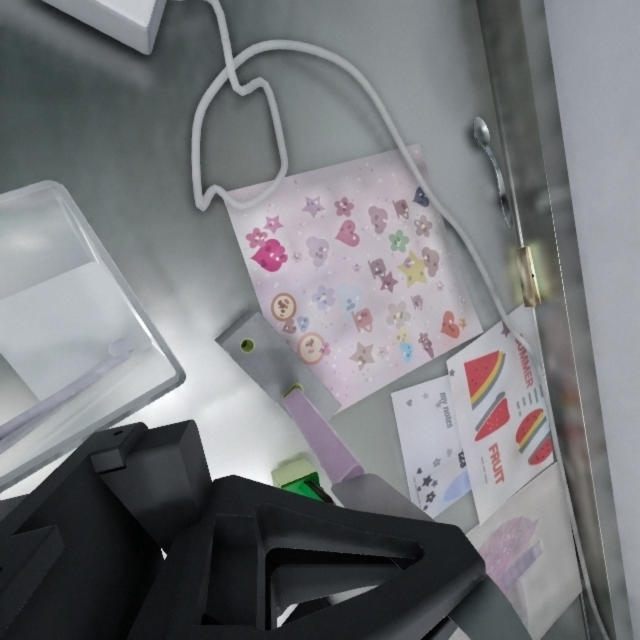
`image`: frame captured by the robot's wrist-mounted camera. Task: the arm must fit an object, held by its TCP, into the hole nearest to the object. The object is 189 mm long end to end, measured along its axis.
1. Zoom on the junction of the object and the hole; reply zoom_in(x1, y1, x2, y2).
zoom_in(250, 340, 350, 440)
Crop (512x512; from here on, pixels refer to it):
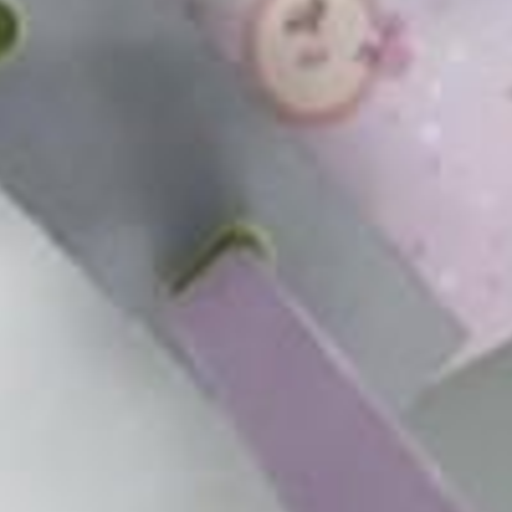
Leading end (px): [213, 286]
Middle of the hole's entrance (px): [219, 277]
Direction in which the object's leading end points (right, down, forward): [-0.31, -0.11, 0.94]
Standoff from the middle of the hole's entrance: 5 mm
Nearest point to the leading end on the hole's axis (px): [231, 286]
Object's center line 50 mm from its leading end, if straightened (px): [364, 395]
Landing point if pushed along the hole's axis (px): [201, 277]
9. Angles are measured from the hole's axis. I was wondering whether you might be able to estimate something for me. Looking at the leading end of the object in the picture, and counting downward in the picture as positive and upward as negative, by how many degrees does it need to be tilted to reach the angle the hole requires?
+4°
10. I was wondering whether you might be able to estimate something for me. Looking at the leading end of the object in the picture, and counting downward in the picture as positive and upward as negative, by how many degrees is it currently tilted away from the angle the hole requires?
-4°
